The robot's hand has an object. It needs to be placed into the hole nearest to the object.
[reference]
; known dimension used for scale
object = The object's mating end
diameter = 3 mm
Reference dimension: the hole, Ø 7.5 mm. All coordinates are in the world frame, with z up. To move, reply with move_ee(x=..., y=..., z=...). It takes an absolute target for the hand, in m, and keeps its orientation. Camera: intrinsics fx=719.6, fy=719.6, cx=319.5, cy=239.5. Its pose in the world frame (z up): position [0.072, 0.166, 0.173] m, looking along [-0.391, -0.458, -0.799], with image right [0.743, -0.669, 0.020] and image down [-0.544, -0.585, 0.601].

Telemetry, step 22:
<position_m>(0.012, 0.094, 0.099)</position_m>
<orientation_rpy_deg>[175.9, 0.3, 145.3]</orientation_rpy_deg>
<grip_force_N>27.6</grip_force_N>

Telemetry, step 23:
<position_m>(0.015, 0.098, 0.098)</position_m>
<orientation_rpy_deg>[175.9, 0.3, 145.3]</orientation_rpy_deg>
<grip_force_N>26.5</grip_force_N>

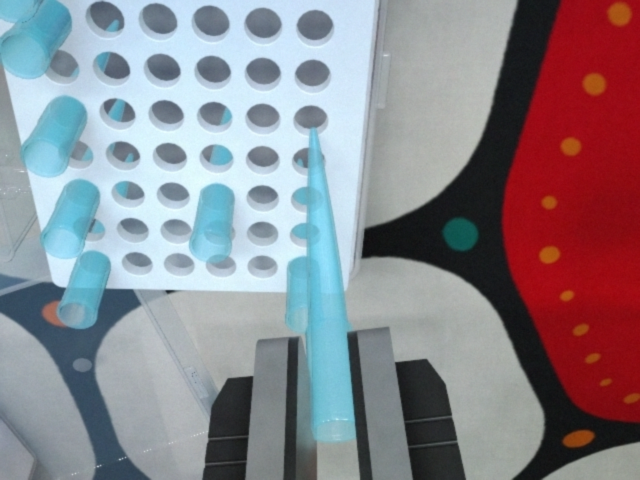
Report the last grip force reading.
26.5 N

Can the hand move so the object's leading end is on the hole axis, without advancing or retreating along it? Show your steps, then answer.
Now at (0.015, 0.098, 0.098)
Move by (0.001, 0.002, 0.000)
x: 0.015 + 0.001 = 0.016
y: 0.098 + 0.002 = 0.100
z: 0.098 + 0.000 = 0.098
So: move_ee(x=0.016, y=0.100, z=0.098)
